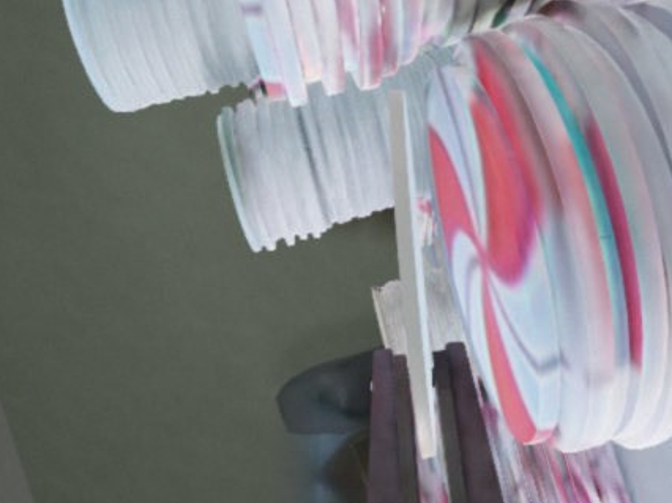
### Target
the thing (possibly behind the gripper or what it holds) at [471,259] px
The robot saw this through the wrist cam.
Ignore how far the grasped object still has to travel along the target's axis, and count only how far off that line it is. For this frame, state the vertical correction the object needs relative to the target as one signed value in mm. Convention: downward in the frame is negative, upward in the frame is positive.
+0.8 mm
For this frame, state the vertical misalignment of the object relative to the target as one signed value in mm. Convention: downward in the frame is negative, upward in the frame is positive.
-0.8 mm
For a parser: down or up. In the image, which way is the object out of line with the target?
down
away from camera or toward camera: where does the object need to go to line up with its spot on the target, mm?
toward camera, 7.7 mm
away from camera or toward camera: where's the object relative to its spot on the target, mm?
away from camera, 7.7 mm
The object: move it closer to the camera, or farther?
Closer
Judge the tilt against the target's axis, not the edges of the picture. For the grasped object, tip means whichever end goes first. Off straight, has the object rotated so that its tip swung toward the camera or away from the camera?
Toward the camera
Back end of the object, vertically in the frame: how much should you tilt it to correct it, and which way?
9°, down
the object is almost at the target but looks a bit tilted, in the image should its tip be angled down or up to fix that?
its tip should be angled up.
